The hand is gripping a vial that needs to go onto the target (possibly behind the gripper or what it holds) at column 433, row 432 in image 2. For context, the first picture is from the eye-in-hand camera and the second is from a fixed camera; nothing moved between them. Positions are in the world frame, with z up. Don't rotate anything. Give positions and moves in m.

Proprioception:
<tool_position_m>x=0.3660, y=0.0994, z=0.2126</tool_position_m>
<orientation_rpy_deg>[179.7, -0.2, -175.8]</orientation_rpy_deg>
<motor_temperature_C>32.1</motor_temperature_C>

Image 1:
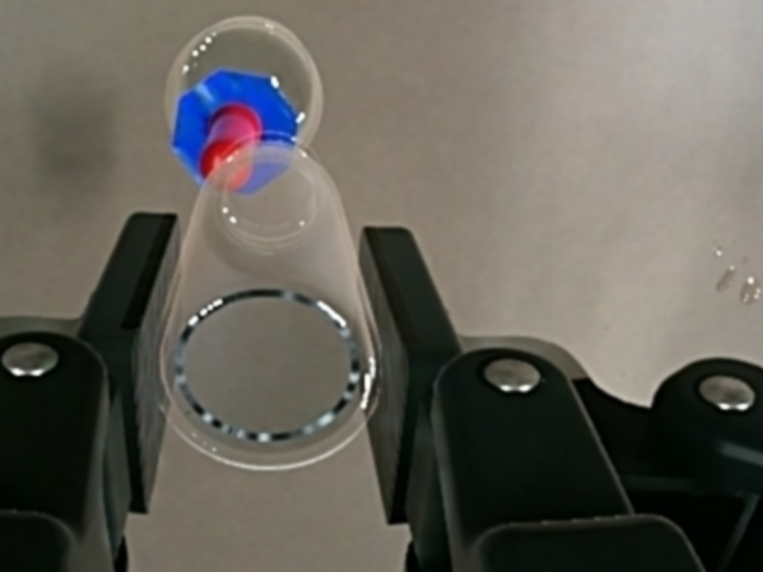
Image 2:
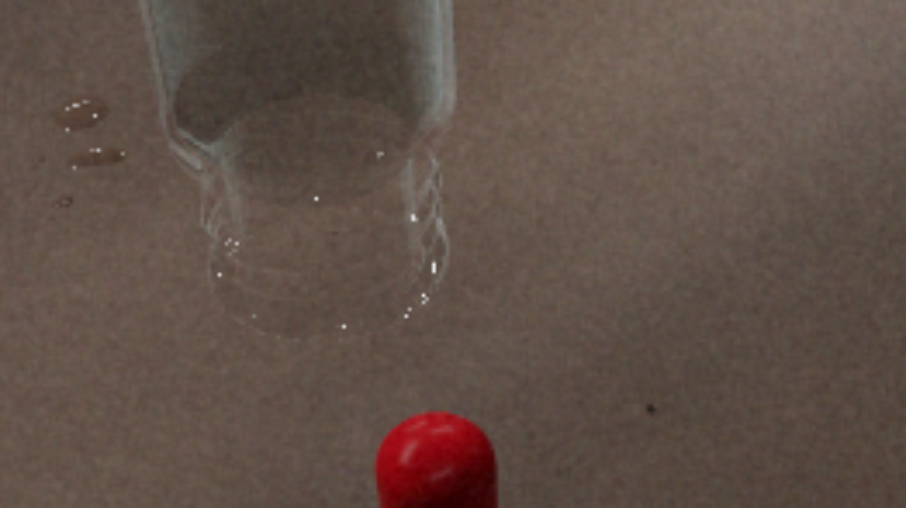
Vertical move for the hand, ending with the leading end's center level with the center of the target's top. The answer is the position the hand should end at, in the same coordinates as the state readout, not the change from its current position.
x=0.3660, y=0.0994, z=0.1959
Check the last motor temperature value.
32.1 C
